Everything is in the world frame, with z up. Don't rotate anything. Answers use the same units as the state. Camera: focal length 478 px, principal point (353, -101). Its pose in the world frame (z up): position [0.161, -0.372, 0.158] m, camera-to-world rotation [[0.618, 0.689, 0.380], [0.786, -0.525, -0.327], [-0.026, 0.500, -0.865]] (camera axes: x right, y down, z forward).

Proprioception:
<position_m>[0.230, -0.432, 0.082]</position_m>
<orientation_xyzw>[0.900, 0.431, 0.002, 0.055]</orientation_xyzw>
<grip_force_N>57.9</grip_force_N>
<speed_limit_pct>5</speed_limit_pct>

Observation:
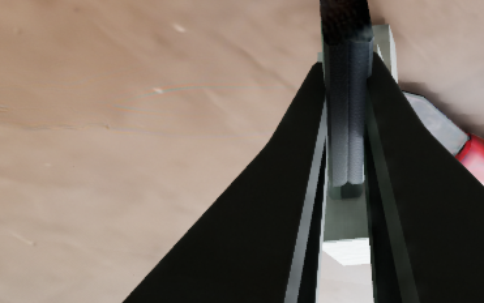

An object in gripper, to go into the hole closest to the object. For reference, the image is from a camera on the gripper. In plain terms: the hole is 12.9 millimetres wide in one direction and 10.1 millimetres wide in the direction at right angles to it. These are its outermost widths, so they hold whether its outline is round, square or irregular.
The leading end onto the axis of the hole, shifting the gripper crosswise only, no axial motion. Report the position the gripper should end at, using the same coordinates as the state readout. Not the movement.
[0.227, -0.435, 0.080]
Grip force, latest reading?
57.9 N
